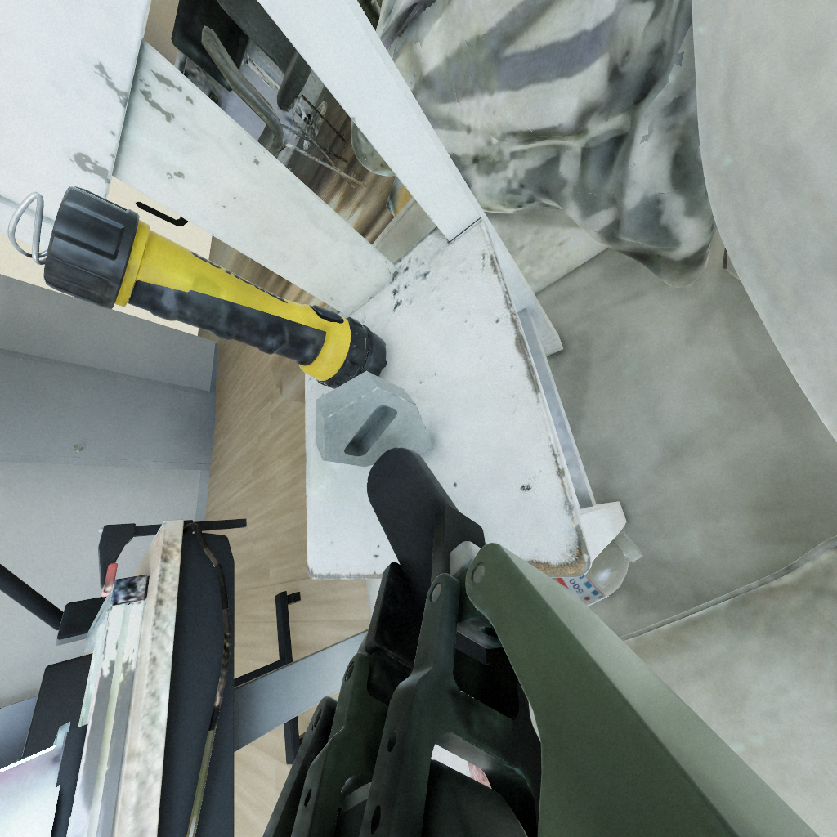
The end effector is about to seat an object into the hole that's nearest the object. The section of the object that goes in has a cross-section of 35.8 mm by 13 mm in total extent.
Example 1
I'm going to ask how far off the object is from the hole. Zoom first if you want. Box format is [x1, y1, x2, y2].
[270, 390, 480, 600]
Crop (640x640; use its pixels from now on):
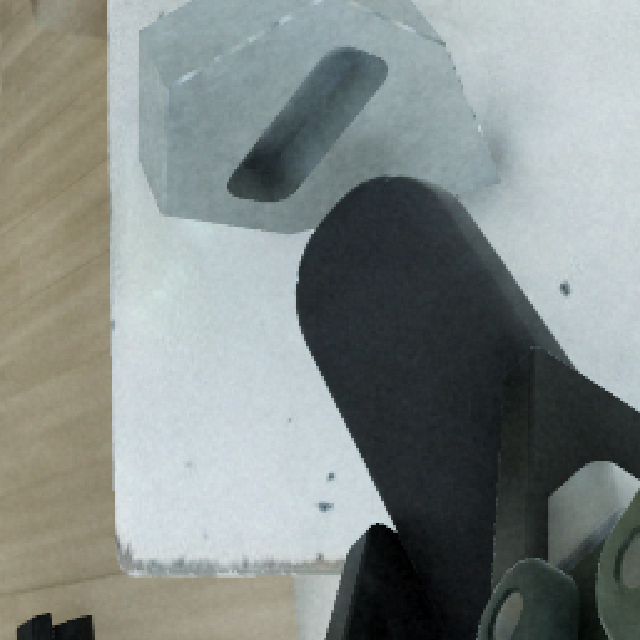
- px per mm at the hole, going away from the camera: 3.3
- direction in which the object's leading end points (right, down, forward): [-0.50, -0.66, 0.57]
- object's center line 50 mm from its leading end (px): (481, 445)
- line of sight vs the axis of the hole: 50°
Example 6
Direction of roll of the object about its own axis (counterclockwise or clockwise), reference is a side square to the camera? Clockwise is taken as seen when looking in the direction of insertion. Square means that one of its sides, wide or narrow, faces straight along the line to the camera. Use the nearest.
counterclockwise
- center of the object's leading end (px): (346, 210)
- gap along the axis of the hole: 17.9 mm
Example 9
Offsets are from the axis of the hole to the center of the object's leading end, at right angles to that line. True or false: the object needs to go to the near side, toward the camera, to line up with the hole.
True
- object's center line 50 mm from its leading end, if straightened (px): (479, 441)
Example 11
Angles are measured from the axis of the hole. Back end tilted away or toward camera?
away
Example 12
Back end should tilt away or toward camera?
toward
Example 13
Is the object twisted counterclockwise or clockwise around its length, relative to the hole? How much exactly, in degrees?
0°
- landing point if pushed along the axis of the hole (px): (309, 147)
